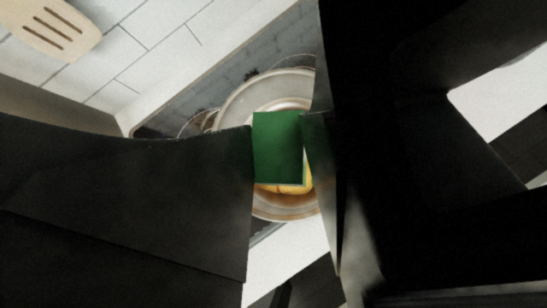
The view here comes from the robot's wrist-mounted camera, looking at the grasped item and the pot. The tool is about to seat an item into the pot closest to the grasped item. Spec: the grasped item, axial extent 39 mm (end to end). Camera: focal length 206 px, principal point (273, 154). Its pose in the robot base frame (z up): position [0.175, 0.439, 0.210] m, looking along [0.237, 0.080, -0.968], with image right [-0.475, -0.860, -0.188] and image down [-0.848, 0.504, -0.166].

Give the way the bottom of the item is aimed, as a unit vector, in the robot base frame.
[-0.02, 0.00, -1.00]
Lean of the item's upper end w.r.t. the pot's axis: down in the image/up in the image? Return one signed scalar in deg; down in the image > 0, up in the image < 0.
-1
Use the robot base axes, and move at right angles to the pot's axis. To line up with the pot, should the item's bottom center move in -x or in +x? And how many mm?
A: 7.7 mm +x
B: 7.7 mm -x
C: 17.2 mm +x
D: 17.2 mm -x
C
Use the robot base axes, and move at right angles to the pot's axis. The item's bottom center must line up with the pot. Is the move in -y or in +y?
-y
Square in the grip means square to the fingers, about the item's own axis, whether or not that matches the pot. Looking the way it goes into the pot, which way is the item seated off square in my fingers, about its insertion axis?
Clockwise
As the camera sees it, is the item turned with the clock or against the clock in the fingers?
with
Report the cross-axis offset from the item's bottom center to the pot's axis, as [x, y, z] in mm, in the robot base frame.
[17.2, -3.5, 0.0]
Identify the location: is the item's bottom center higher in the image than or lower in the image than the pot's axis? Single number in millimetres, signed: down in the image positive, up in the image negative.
16.7
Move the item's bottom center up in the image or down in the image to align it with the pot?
up
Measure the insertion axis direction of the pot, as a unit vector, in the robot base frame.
[0.00, 0.00, -1.00]
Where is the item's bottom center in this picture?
(286, 158)
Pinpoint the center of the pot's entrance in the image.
(282, 140)
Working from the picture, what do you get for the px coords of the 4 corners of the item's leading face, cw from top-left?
(268, 132), (307, 132), (306, 186), (266, 185)
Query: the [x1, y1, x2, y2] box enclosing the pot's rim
[212, 71, 361, 218]
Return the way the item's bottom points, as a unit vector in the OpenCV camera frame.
[0.19, 0.18, 0.96]
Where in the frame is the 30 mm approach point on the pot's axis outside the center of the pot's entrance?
(275, 129)
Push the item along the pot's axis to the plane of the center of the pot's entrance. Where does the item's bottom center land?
(289, 161)
